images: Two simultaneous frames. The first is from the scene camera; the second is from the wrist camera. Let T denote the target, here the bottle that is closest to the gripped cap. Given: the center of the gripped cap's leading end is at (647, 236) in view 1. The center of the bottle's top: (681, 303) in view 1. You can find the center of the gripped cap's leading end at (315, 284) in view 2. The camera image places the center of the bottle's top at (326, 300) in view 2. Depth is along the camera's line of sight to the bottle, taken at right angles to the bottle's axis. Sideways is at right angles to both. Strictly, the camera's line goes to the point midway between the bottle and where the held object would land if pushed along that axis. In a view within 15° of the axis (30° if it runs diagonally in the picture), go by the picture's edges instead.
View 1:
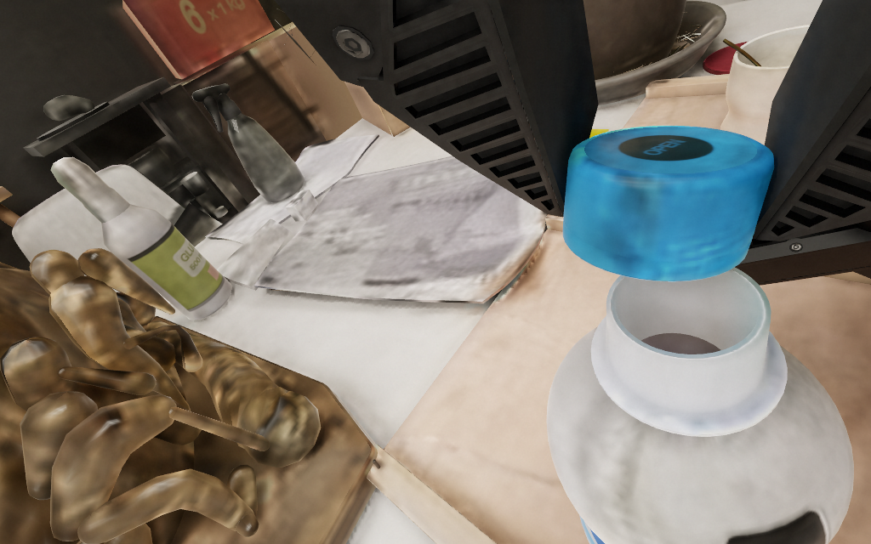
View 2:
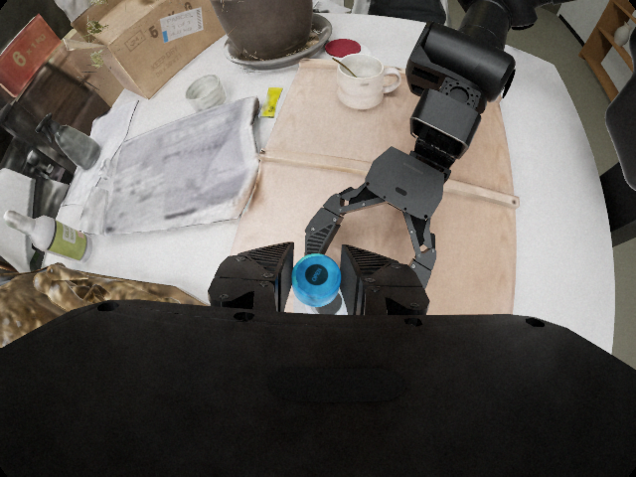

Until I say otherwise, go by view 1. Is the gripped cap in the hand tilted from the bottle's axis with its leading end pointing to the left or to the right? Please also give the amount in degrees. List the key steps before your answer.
Leading end at (647, 236)
10 mm back along its center line: (656, 186)
If it were straight, that would be at (646, 193)
The difference has a component of 10.1 px to the right
At about 6.47 px/mm, that's 10.1 / 6.47 = 1.6 mm
Its tail end leans asin(1.6 / 10) = 9° that way, so its leading end points to the left
So: Left, 9°
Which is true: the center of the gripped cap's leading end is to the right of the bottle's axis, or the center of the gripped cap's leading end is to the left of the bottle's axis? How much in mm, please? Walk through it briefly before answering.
Leading end at (647, 236), bottle at (681, 303)
Gap along the axis ≈ 6.8 mm
Pushed straight on, it lands at (648, 261)
Its miss has a component of 33.5 px to the left
Scale that way ≈ 6.06 px/mm
Offset = 33.5 / 6.06 = 5.5 mm
So: Left, 5.5 mm
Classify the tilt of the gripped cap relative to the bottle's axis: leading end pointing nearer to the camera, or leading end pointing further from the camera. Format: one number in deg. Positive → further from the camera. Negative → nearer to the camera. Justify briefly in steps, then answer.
If it were straight, the gripped cap would be seen about 49° from end-on
It's seen about 62° from end-on
Its tail end leans 62 - 49 = 13° further from the camera, so its leading end points nearer to the camera
So: -13
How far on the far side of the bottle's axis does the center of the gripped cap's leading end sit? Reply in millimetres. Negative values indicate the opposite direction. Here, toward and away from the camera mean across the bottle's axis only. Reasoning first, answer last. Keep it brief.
Leading end at (647, 236), bottle at (681, 303)
Gap along the axis ≈ 6.8 mm
Pushed straight on, it lands at (648, 261)
Its miss has a component of 40.9 px further from the camera
Scale that way ≈ 3.85 px/mm
Offset = 40.9 / 3.85 = 10.6 mm
So: 10.6
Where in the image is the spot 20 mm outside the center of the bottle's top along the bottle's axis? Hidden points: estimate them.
(685, 215)
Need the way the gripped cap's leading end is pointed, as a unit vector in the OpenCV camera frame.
[0.12, 0.83, 0.54]
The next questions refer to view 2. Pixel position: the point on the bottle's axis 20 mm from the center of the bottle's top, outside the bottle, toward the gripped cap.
(323, 298)
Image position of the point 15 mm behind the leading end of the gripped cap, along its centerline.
(316, 275)
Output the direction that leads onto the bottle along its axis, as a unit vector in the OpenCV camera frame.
[0.10, 0.29, 0.95]
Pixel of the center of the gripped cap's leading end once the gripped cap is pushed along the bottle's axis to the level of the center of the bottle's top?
(316, 286)
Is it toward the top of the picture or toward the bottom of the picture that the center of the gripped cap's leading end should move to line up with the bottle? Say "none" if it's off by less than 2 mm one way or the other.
Down
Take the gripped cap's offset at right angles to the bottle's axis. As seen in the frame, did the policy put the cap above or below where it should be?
Above
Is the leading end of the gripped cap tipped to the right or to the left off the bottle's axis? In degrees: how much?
Left, 8°
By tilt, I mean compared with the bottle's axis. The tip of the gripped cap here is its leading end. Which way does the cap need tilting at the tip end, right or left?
Right
